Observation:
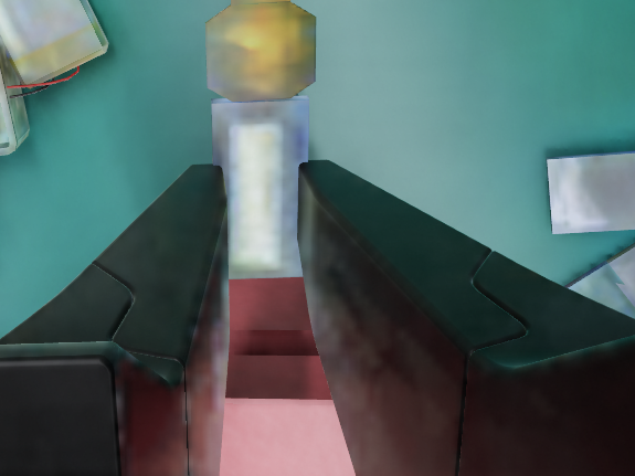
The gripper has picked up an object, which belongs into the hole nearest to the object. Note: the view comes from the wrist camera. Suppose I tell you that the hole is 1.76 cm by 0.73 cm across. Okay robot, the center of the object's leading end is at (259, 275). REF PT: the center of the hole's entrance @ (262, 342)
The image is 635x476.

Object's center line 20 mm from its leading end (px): (259, 140)
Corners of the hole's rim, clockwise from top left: (206, 329), (320, 330), (323, 355), (202, 354)
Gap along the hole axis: 16.6 mm
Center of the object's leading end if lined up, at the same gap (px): (258, 238)
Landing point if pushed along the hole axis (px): (264, 389)
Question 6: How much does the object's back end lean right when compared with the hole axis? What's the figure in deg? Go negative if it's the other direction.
+2
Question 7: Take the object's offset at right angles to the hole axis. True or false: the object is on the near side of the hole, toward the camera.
True
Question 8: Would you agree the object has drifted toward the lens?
Yes
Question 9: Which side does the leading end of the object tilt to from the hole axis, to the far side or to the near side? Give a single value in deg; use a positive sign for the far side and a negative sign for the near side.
+10
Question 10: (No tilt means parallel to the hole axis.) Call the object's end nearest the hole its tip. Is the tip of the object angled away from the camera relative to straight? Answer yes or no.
yes
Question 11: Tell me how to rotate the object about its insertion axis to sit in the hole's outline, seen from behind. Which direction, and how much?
Clockwise, 7 degrees
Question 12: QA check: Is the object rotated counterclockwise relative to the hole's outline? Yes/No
Yes
